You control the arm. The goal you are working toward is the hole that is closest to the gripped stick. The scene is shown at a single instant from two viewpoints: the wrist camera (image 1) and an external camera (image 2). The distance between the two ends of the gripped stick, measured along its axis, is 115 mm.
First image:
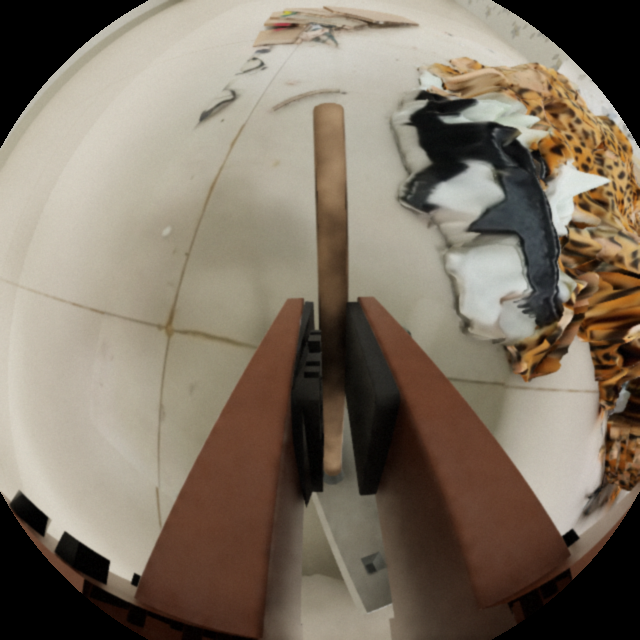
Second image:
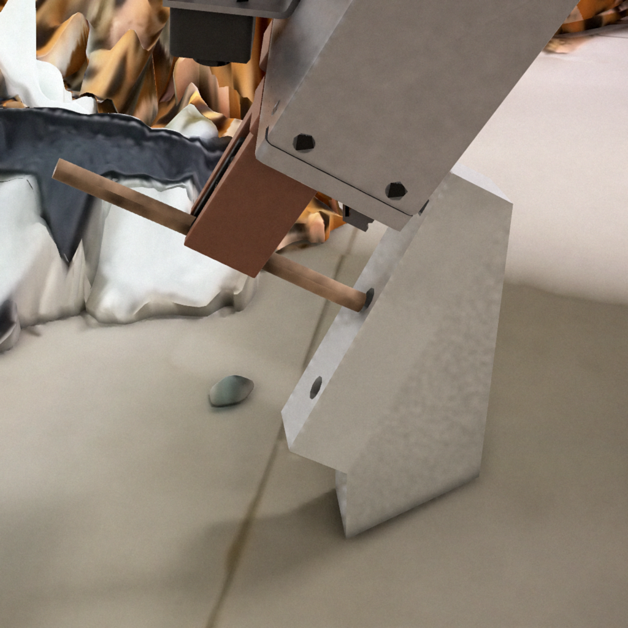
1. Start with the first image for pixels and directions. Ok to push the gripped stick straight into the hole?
No. Move the gripped stick 0.26 cm toward the viewer. Then push it straight in.
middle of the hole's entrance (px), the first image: (332, 475)
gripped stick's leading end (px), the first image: (332, 468)
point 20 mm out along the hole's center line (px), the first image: (331, 444)
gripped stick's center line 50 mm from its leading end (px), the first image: (332, 360)
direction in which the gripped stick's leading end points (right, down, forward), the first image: [0.03, 0.93, 0.36]
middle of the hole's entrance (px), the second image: (367, 299)
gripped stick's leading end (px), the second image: (361, 302)
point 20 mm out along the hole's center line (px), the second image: (318, 277)
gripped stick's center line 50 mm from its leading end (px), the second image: (234, 247)
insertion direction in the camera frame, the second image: [0.87, 0.38, 0.30]
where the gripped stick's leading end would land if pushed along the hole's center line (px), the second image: (363, 304)
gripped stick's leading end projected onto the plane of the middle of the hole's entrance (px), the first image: (332, 469)
